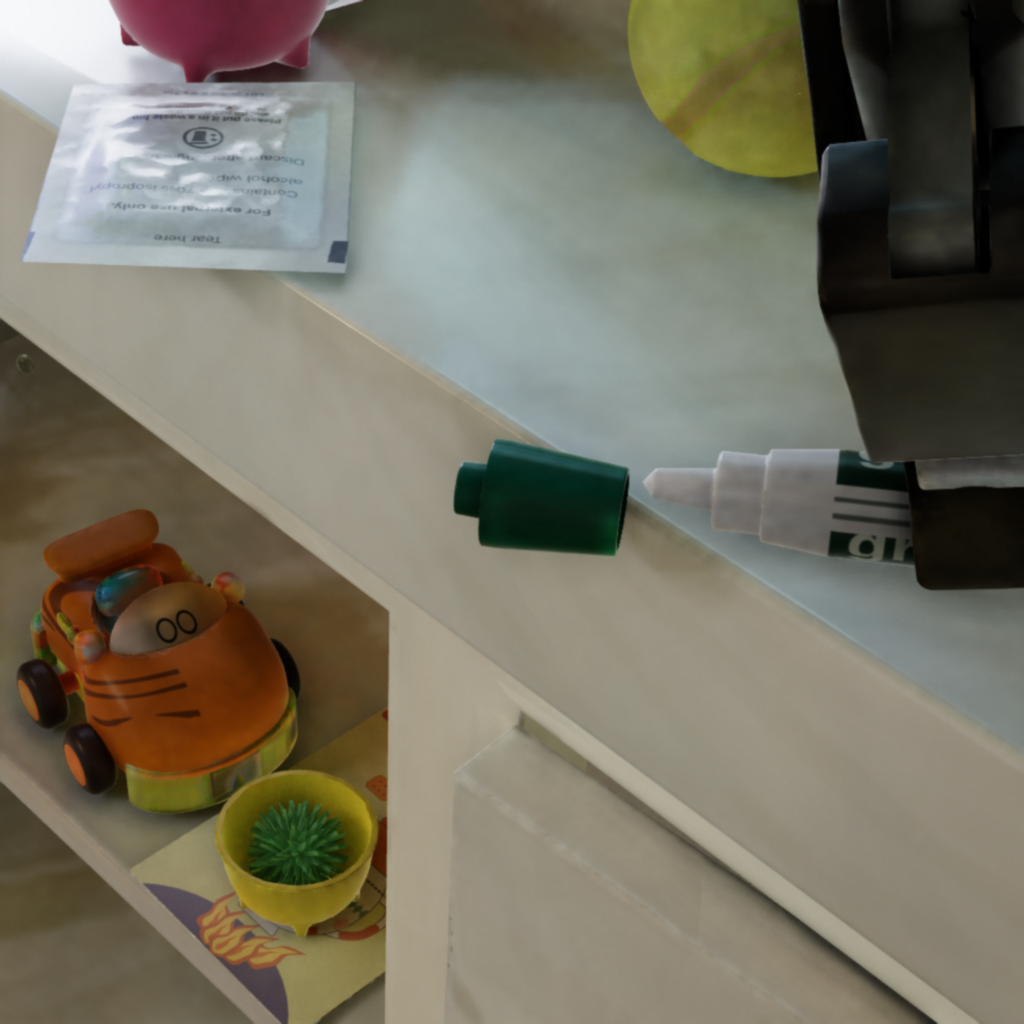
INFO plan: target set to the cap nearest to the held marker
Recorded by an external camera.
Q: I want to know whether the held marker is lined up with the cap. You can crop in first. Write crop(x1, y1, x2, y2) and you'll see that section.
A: crop(570, 380, 820, 630)
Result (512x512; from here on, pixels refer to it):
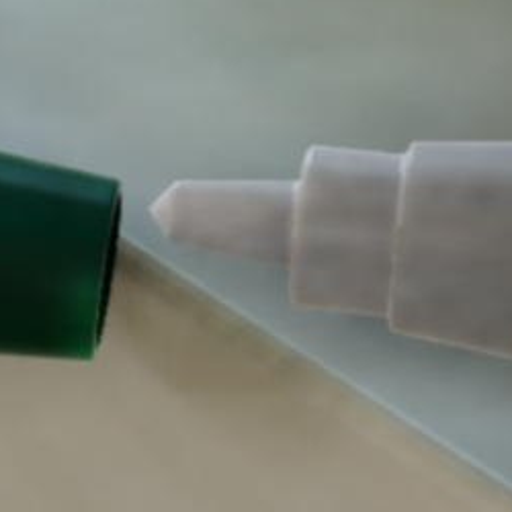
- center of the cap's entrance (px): (108, 270)

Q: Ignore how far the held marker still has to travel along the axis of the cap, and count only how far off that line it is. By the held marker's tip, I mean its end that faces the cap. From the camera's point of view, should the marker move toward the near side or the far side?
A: Toward the far side.

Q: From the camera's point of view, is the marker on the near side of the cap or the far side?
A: The near side.

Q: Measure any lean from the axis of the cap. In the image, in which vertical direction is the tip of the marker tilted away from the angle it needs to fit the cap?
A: Down

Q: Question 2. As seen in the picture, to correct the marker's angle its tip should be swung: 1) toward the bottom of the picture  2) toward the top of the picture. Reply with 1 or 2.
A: 2

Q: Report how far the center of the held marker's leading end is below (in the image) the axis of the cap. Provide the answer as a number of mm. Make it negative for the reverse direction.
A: -5.5

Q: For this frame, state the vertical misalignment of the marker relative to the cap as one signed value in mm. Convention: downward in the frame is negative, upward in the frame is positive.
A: +5.5 mm
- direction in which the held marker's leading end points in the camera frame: [-0.98, -0.11, 0.15]
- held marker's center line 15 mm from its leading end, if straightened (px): (335, 236)
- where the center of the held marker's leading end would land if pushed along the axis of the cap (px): (112, 203)
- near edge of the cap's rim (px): (103, 270)
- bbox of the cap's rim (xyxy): [95, 191, 121, 349]
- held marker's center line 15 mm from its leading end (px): (336, 229)
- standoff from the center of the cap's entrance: 2.9 mm
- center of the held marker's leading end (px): (148, 208)
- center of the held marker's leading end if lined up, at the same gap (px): (143, 276)
